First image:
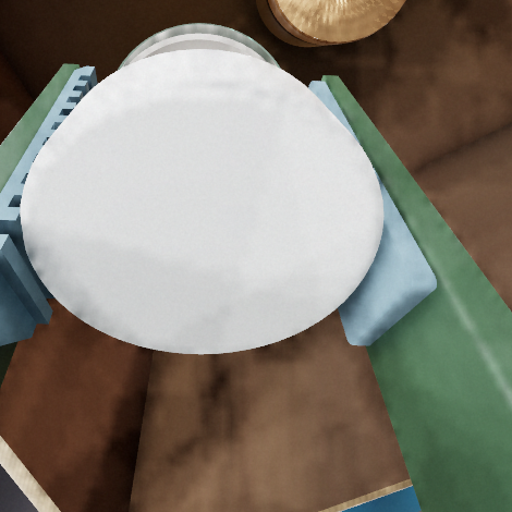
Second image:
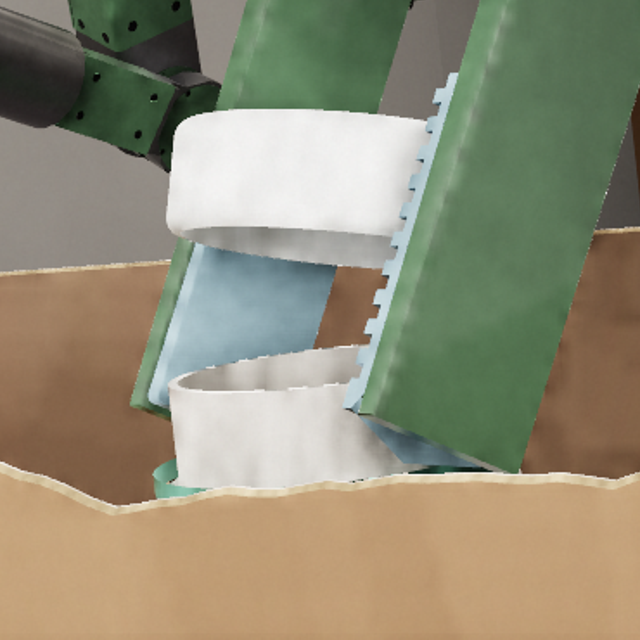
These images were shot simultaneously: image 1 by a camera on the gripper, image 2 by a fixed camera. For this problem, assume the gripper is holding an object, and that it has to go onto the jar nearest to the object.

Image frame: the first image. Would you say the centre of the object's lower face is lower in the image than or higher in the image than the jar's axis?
Lower

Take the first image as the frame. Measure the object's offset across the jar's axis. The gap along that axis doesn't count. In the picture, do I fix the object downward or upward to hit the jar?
Fix it upward in the picture.

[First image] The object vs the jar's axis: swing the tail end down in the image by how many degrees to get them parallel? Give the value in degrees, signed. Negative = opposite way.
-15.5

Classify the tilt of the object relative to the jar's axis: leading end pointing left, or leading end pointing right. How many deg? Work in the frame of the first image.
Left, 1.4°

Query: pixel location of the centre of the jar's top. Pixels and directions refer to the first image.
x=197, y=130

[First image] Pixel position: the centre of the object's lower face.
x=199, y=183

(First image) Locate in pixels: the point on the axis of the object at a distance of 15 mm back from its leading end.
x=200, y=249

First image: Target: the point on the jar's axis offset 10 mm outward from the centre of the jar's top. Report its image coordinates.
x=197, y=141

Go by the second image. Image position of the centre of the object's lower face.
x=346, y=250

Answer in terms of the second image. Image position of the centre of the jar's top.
x=322, y=366

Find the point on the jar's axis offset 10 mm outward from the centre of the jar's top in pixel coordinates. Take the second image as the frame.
x=314, y=294

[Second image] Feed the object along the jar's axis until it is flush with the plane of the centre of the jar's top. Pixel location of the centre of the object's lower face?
x=358, y=358

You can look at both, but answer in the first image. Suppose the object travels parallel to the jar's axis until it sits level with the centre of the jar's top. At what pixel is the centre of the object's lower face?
x=199, y=158

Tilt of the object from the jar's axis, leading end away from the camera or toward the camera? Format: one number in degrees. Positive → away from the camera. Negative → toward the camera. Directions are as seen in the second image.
-10.3

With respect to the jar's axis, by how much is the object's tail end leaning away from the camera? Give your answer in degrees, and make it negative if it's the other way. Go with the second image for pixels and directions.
10.3
